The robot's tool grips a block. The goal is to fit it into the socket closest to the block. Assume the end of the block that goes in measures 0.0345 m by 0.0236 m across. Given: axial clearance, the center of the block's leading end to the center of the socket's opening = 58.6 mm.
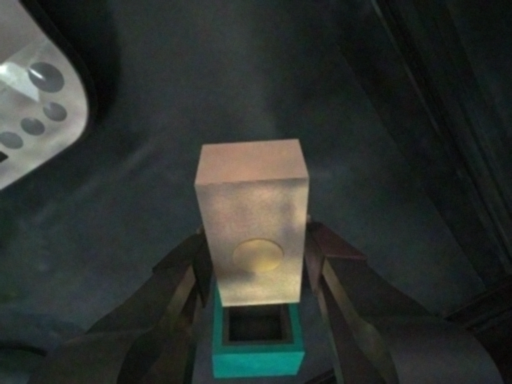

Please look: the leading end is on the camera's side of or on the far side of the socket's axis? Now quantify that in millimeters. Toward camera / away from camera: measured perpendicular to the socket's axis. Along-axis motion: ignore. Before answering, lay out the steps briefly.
Leading end at (259, 281), socket at (256, 320)
Gap along the axis ≈ 58.6 mm
Pushed straight in, it lands at (253, 336)
Its miss has a component of 16.6 px towards the camera
Scale that way ≈ 1.61 px/mm
Offset = 16.6 / 1.61 = 10.3 mm
Answer: camera's side, 10.3 mm
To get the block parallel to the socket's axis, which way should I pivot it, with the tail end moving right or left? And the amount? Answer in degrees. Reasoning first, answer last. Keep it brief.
Leading end at (259, 281)
50 mm back along its center line: (254, 203)
If it were straight, that would be at (268, 204)
The difference has a component of 14.5 px left
At about 2.71 px/mm, that's 14.5 / 2.71 = 5.4 mm
Its tail end leans asin(5.4 / 50) = 6° that way, so its leading end points right
Answer: right, 6 degrees
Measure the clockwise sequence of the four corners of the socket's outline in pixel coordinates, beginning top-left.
(228, 303), (282, 301), (287, 339), (228, 341)
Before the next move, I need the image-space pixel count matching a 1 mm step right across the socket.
1.6
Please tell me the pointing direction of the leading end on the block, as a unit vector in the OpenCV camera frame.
[0.05, 0.77, 0.64]
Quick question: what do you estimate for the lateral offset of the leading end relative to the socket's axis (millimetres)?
10.4 mm
